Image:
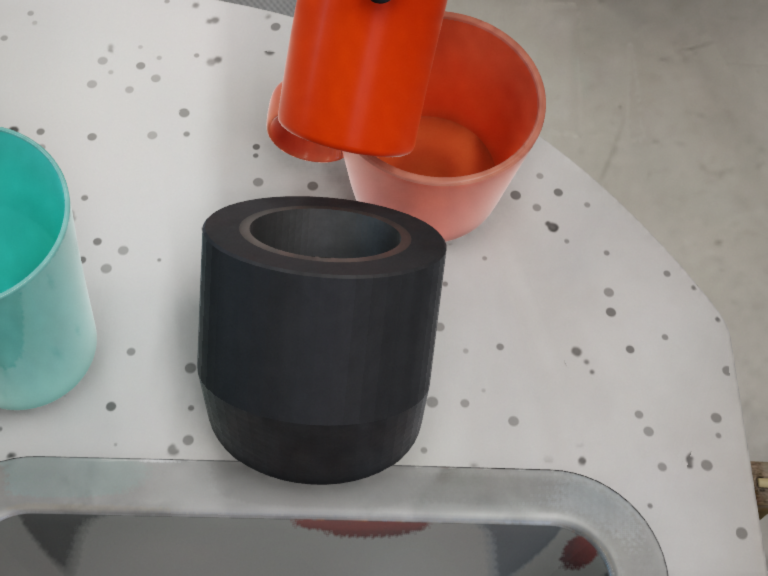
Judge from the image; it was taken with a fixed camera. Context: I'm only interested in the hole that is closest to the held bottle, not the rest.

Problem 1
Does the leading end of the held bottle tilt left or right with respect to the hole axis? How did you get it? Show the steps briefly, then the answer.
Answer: Leading end at (345, 137)
30 mm back along its center line: (372, 14)
If it were straight, that would be at (355, 11)
The difference has a component of 17.3 px right
At about 4.28 px/mm, that's 17.3 / 4.28 = 4.0 mm
Its rear end leans asin(4.0 / 30) = 8° that way, so its leading end points left
=> left
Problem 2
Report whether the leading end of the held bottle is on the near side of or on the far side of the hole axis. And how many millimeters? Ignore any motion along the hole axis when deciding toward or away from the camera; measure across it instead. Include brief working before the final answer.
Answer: Leading end at (345, 137), hole at (325, 231)
Gap along the axis ≈ 19.0 mm
Pushed straight in, it lands at (338, 211)
Its miss has a component of 21.4 px to the far side
Scale that way ≈ 1.27 px/mm
Offset = 21.4 / 1.27 = 16.9 mm
=> 16.9 mm to the far side
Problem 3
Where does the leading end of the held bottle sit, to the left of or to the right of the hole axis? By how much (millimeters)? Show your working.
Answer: Leading end at (345, 137), hole at (325, 231)
Gap along the axis ≈ 19.0 mm
Pushed straight in, it lands at (338, 211)
Its miss has a component of 11.2 px right
Scale that way ≈ 4.13 px/mm
Offset = 11.2 / 4.13 = 2.7 mm
=> 2.7 mm right
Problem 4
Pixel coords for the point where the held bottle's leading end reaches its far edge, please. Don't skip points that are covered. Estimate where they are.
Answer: (345, 122)
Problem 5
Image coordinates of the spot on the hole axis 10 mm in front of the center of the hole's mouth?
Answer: (329, 191)
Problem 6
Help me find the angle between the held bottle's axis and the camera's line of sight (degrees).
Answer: 78
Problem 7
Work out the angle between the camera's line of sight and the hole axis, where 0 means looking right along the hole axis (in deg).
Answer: 71
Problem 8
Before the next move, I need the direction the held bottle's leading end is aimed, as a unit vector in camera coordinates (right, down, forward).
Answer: [-0.23, 0.91, 0.33]
